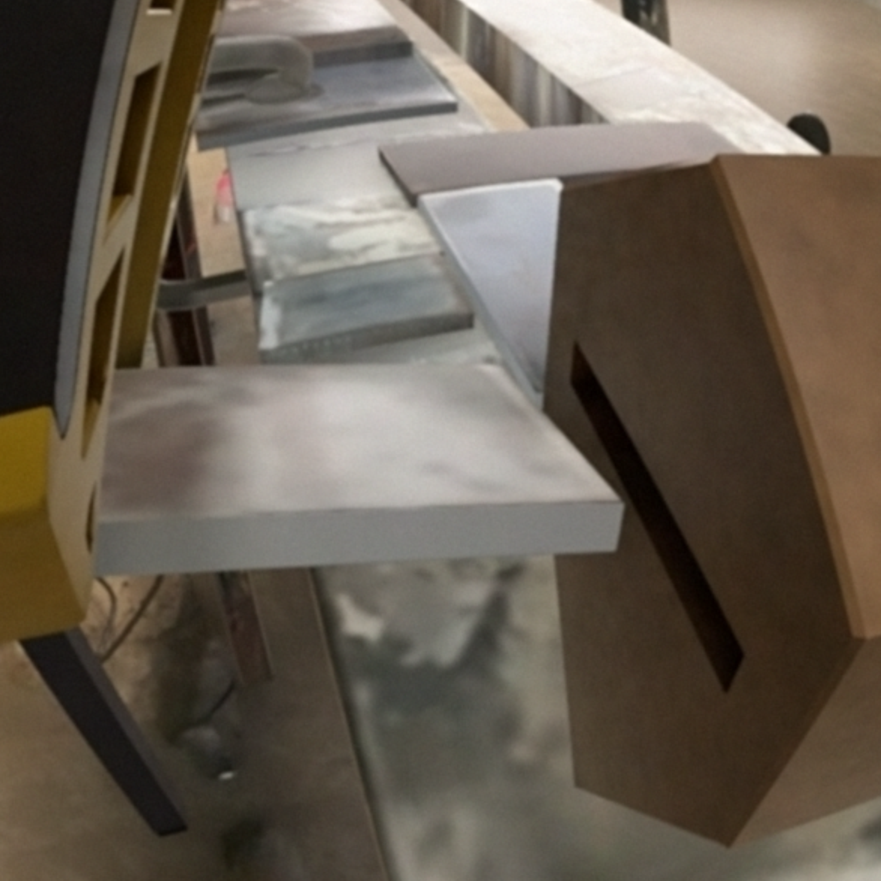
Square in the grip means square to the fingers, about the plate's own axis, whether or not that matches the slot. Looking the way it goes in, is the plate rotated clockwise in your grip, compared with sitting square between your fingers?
No

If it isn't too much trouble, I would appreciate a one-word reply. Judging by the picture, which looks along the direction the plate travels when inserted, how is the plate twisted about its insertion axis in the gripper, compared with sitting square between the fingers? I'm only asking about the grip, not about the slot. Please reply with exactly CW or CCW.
CCW

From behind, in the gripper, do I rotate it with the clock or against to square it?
with

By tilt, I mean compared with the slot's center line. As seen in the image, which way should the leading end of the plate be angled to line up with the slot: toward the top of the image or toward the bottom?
top

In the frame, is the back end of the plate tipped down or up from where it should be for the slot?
up

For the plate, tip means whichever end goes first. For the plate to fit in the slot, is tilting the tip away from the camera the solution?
No

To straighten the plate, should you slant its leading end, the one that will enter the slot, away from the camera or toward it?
toward

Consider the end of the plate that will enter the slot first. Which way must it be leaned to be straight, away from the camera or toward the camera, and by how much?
Toward the camera, 5.2°

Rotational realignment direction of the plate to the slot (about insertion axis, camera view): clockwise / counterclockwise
clockwise

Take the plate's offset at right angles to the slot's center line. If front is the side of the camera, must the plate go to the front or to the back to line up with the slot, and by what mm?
To the front, 11.6 mm.

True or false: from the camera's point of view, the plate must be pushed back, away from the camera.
False

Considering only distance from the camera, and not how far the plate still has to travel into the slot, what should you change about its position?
Move it closer to the camera

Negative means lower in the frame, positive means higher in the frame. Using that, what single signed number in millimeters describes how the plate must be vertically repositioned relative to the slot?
-6.6 mm

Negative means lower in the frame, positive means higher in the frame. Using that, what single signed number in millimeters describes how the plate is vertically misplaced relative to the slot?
+6.6 mm

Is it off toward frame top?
Yes
